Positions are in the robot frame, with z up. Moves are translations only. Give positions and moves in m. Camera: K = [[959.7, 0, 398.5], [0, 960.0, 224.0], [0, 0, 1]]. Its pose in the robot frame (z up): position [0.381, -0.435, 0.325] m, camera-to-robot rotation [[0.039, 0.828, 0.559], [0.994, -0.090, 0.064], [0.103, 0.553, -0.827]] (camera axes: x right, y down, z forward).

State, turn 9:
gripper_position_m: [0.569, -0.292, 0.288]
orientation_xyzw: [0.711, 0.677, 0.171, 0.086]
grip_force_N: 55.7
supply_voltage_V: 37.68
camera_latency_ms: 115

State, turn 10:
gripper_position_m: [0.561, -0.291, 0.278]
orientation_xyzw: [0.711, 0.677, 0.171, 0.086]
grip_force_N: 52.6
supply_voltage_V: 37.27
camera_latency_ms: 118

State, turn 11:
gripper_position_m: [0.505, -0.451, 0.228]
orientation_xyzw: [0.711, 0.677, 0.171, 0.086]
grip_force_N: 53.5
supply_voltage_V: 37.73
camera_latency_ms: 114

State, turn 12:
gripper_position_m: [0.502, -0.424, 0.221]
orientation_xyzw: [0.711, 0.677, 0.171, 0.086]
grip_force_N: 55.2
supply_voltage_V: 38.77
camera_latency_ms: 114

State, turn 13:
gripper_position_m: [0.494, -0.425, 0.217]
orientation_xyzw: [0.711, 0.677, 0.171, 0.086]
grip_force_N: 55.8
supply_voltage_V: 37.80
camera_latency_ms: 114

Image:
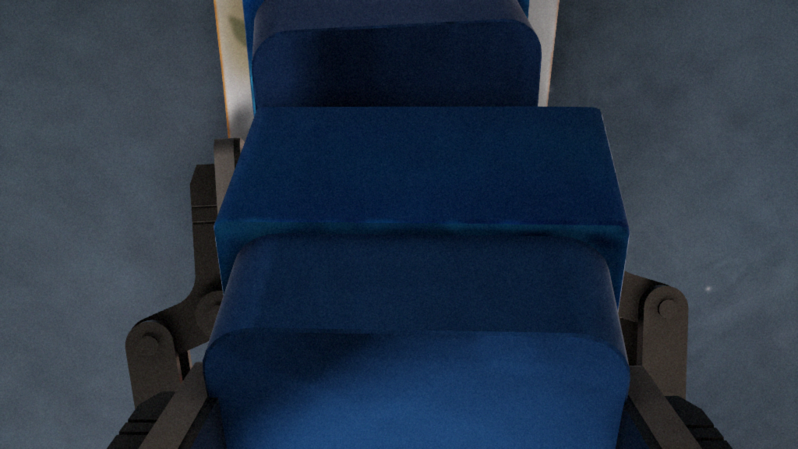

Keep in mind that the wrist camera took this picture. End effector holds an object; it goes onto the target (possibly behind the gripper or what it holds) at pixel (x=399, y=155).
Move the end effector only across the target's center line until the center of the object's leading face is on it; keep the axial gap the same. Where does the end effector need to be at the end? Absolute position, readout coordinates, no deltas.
[0.484, -0.428, 0.217]
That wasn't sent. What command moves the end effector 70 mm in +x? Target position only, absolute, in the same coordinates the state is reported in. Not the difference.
[0.564, -0.425, 0.217]
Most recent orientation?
[0.711, 0.677, 0.171, 0.086]
